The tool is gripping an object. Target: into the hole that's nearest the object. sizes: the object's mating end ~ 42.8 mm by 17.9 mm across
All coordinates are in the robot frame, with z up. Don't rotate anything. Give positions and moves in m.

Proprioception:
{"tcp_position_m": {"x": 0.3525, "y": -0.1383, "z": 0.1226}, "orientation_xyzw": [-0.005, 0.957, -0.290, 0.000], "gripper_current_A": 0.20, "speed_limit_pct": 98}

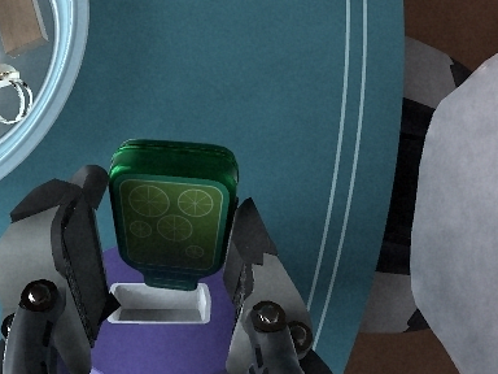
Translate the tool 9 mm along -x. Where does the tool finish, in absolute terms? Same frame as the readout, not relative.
{"x": 0.3435, "y": -0.1383, "z": 0.1226}
